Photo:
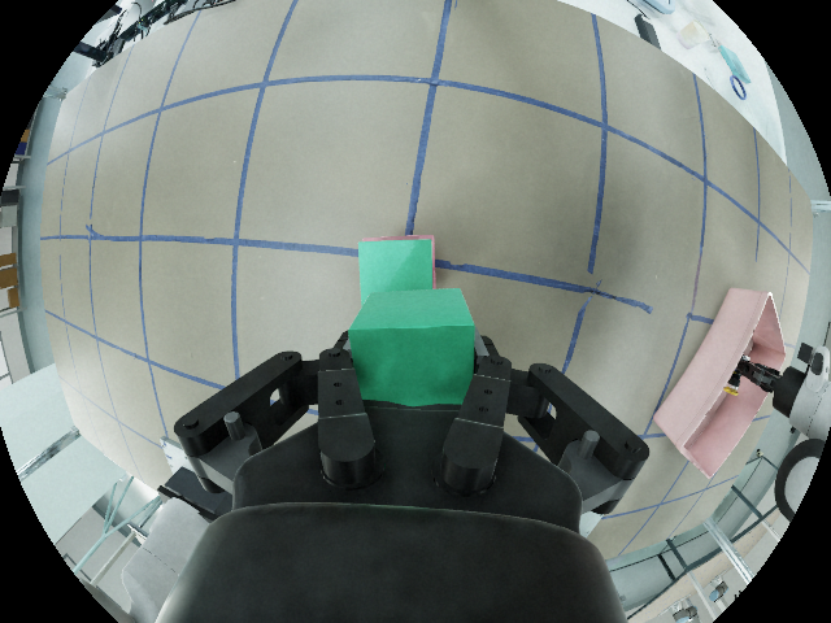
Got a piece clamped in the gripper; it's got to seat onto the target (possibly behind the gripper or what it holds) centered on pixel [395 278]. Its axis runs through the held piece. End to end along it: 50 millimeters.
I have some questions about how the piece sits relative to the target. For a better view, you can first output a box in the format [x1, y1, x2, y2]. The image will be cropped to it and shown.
[290, 180, 560, 450]
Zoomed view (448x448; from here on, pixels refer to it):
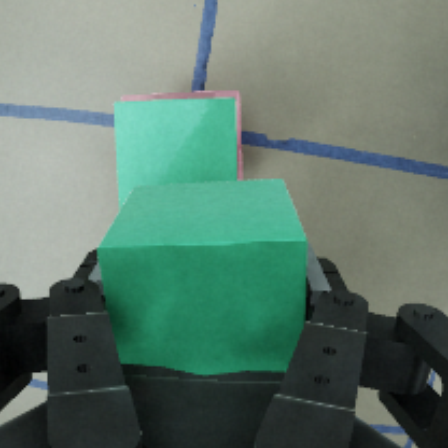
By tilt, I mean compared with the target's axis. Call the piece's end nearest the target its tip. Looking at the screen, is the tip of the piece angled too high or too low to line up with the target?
Too high
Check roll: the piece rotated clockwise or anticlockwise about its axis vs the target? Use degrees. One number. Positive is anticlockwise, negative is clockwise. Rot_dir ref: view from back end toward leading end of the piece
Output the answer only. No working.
+1.9
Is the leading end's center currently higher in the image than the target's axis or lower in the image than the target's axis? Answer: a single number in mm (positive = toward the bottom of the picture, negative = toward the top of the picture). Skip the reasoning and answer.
+25.2
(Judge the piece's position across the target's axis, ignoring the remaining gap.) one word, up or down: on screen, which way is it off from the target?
down
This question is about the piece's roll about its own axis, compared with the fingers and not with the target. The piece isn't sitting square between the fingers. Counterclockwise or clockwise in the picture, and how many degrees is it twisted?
Counterclockwise, 5.8°
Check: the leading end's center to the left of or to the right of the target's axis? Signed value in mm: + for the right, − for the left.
+15.0
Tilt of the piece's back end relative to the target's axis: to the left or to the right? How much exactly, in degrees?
right, 0.2 degrees
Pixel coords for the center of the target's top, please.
(175, 163)
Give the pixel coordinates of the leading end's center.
(212, 248)
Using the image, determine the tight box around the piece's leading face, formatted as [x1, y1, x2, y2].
[132, 177, 284, 310]
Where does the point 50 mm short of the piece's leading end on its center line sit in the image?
(206, 330)
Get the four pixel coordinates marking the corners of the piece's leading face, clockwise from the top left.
(132, 185), (283, 177), (284, 304), (148, 310)
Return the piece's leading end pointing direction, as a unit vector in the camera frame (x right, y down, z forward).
[0.03, -0.35, 0.94]
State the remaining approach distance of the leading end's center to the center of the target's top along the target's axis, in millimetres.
Unclear when looking along the axis: about 20 to 41 mm. A look from the side would settle it.
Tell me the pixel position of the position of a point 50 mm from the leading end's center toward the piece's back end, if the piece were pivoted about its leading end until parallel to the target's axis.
(206, 307)
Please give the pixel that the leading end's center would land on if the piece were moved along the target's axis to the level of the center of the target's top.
(214, 226)
